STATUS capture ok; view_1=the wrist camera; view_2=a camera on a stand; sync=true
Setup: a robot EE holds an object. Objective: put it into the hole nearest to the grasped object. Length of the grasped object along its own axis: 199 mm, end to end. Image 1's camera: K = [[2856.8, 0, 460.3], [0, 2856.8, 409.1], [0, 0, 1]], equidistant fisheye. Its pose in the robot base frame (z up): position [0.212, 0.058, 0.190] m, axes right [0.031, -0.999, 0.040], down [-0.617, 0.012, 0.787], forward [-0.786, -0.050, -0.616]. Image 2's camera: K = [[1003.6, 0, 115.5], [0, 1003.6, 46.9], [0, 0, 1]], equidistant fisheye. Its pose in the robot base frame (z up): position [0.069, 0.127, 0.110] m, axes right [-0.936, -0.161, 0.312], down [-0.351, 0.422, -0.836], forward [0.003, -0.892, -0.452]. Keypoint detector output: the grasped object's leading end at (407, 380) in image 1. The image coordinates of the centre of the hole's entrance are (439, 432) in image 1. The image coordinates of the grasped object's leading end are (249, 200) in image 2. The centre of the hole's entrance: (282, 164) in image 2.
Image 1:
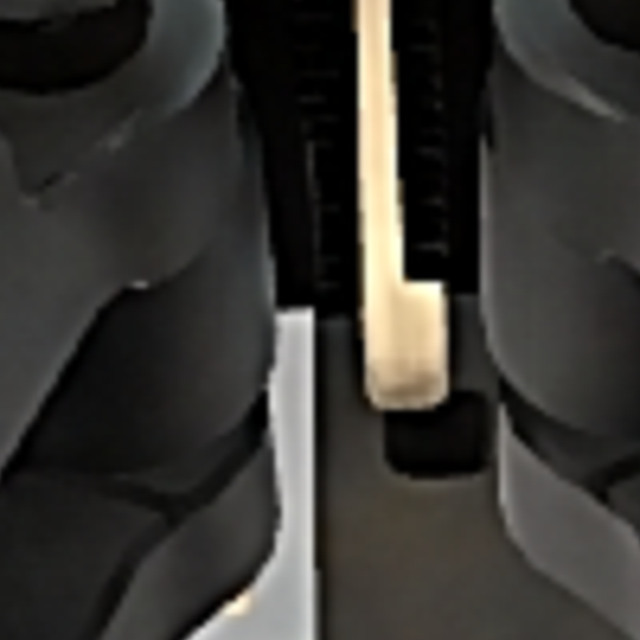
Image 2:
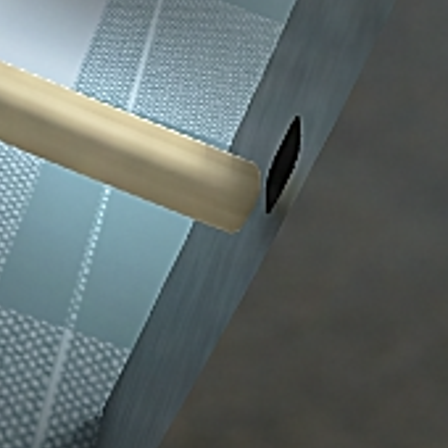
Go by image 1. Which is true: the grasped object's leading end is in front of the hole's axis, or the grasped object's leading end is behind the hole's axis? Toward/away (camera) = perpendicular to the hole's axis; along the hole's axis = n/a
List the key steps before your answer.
Image 1: leading end at (407, 380), hole at (439, 432)
Image 2: leading end at (249, 200), hole at (282, 164)
Let g be the gap along the axis, d the offset away from image 1's camera, and s the offset to the right in image 1
s ≈ -2.2 mm
In image 1 it looks 3.7 mm out along the axis: 0.61 g + 0.79 d + 0.01 s = 3.7
In image 2 it looks 1.8 mm out along the axis: 0.98 g + 0.11 d + 0.18 s = 1.8
Solving: g = 1.9 mm, d = 3.3 mm
Answer: behind
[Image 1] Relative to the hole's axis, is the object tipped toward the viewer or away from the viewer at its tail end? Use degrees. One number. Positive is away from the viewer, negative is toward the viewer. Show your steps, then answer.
Leading end at (407, 380)
30 mm back along its center line: (393, 104)
If it were straight, that would be at (402, 83)
The difference has a component of 20.7 px toward the viewer
At about 11.35 px/mm, that's 20.7 / 11.35 = 1.8 mm
Its tail end leans asin(1.8 / 30) = 3° that way, so its leading end points away from the viewer
Answer: -3
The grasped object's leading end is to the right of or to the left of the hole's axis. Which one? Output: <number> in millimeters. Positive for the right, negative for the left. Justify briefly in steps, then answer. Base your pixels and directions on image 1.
Leading end at (407, 380), hole at (439, 432)
Gap along the axis ≈ 1.8 mm
Pushed straight in, it lands at (407, 396)
Its miss has a component of 31.4 px to the left
Scale that way ≈ 14.05 px/mm
Offset = 31.4 / 14.05 = 2.2 mm
Answer: -2.2
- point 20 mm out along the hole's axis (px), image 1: (438, 245)
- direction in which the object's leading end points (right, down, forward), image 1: [0.01, 0.57, 0.82]
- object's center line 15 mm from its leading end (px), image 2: (92, 138)
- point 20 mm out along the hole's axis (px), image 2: (71, 89)
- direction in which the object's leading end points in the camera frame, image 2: [0.92, 0.38, 0.07]
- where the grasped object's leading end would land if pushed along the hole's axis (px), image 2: (268, 207)
